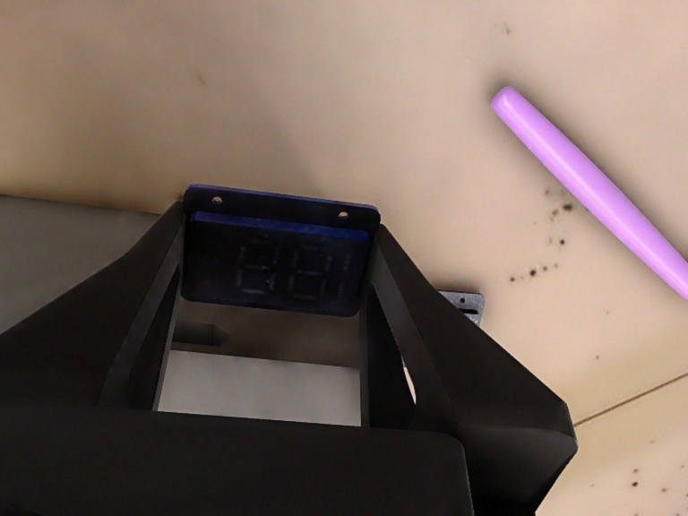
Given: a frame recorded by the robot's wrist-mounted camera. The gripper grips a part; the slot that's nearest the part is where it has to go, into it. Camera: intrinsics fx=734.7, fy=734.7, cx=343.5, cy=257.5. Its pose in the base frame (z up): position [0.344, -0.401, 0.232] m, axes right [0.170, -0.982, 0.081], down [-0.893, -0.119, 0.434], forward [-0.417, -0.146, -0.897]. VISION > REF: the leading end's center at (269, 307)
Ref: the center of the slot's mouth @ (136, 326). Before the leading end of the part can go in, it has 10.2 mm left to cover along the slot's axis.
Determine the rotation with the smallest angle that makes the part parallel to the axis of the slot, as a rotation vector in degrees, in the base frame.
[0, 12, -1]
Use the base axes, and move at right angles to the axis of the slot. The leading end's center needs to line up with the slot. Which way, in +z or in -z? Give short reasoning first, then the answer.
Move right ≈ -31.7 mm, along [0.00, -1.00, -0.04]
Move away from the camera ≈ 2.9 mm, along [0.00, 0.04, -1.00]
z: -31.7 × -0.04 + 2.9 × -1.0 = -1.6 mm
Answer: -z
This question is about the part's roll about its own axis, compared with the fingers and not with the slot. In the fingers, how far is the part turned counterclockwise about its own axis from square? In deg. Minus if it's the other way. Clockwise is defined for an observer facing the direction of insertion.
-1
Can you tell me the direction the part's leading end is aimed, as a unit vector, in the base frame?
[-0.98, -0.02, -0.21]
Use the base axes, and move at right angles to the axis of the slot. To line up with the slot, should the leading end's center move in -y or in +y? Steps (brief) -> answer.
Move right ≈ -31.7 mm, along [0.00, -1.00, -0.04]
Move away from the camera ≈ 2.9 mm, along [0.00, 0.04, -1.00]
y: -31.7 × -1.0 + 2.9 × 0.04 = 31.8 mm
Answer: +y
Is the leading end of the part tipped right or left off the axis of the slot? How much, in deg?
right, 1 deg
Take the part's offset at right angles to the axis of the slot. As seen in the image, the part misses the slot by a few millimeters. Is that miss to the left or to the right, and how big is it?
To the right, 31.7 mm
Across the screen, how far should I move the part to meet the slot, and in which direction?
31.7 mm to the left
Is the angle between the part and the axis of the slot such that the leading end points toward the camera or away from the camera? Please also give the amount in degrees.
away, 12 deg
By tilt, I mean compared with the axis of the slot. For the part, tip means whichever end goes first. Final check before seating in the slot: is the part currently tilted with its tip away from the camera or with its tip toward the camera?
It is tilted with its tip 12° away from the camera.
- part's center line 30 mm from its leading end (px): (283, 207)
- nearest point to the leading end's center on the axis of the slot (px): (138, 289)
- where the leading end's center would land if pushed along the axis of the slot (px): (264, 342)
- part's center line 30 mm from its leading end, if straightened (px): (286, 194)
